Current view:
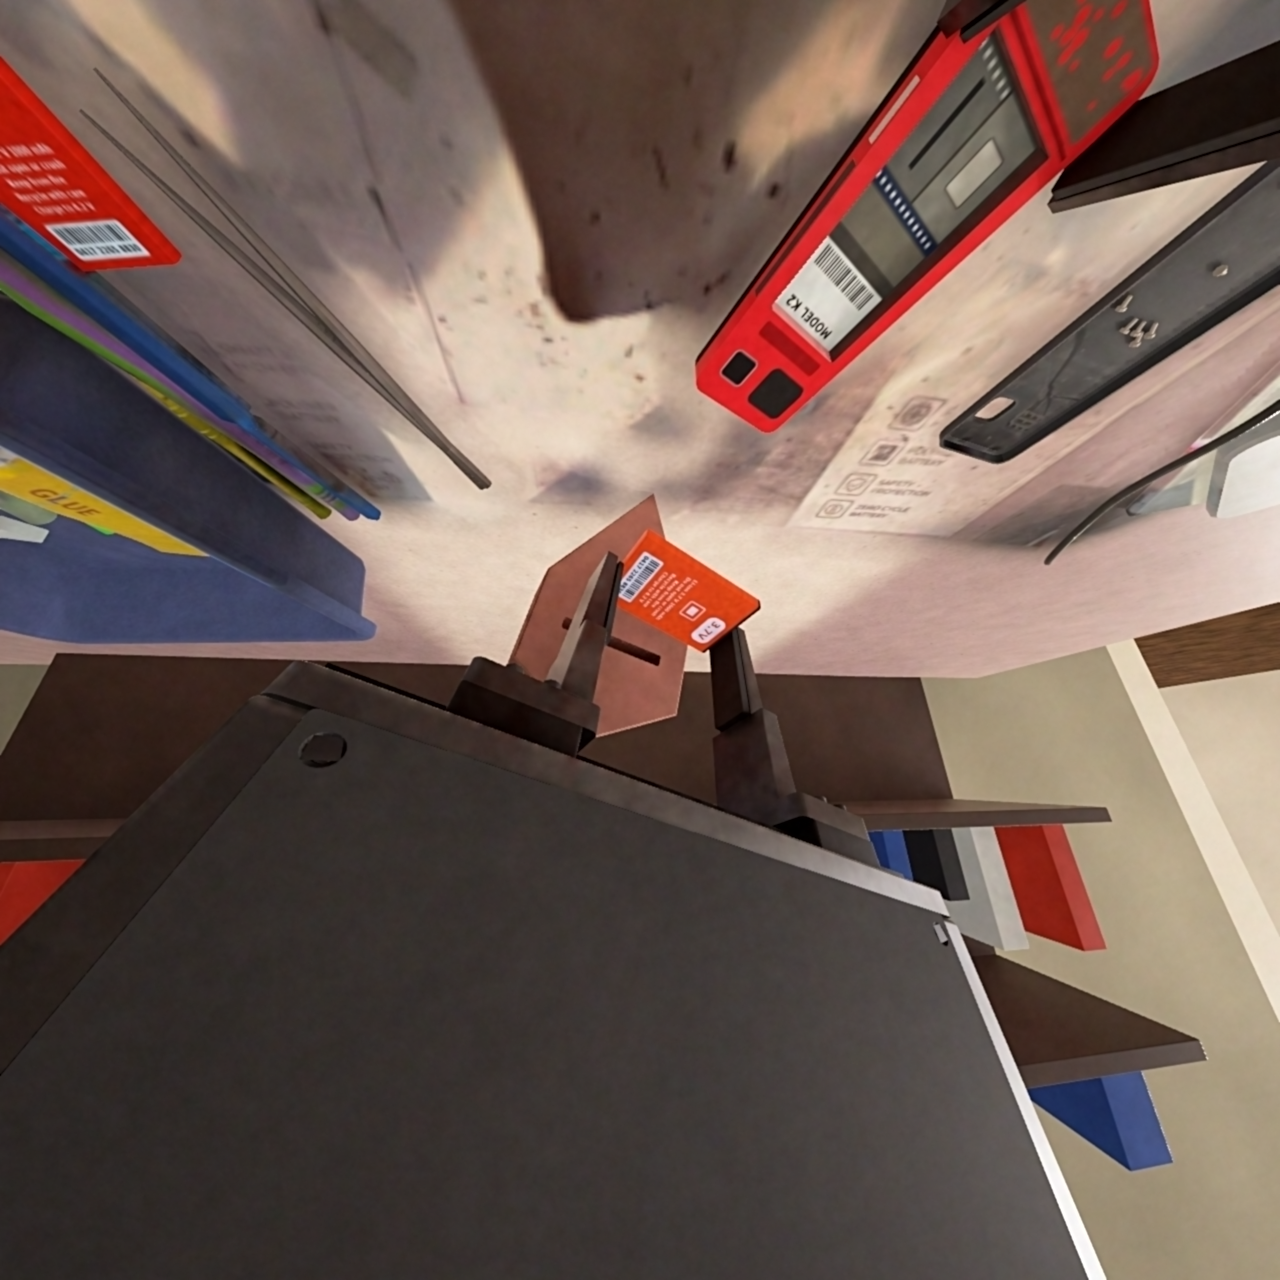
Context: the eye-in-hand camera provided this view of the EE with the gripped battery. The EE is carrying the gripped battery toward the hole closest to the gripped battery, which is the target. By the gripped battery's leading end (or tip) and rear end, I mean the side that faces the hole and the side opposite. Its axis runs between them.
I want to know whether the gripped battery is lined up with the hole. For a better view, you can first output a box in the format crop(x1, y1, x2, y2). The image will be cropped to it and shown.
crop(520, 490, 760, 730)
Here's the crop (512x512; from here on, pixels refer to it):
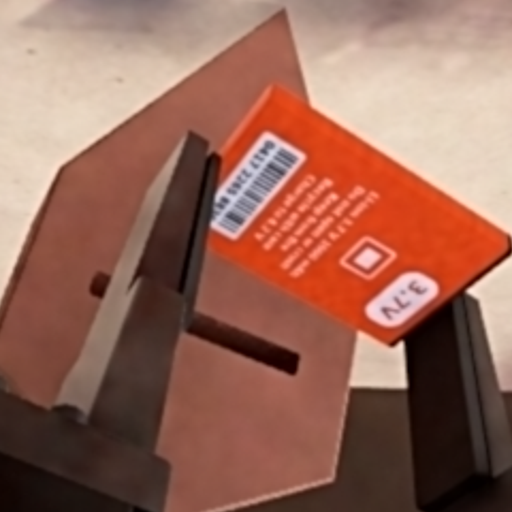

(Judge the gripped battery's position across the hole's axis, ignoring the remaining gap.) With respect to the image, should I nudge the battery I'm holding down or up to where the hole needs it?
up

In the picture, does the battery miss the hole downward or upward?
It misses downward in the picture.

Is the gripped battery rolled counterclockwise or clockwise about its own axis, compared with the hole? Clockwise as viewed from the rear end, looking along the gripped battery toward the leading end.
Clockwise

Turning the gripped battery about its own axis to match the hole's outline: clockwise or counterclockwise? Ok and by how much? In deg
Counterclockwise, 4 degrees

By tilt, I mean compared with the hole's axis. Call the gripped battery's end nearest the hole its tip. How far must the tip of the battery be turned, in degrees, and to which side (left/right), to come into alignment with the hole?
7 degrees, right

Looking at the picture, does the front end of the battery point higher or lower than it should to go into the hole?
lower

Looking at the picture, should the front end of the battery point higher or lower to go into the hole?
higher
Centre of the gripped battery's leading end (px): (287, 283)
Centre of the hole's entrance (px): (199, 325)
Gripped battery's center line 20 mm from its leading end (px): (350, 221)
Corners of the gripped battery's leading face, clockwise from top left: (174, 210), (392, 331), (392, 351), (168, 229)
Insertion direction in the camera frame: [-0.44, 0.31, 0.84]
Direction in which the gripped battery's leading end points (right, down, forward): [-0.53, 0.52, 0.67]
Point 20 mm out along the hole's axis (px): (236, 295)
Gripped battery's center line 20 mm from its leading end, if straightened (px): (342, 243)
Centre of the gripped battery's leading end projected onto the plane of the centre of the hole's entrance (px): (218, 334)
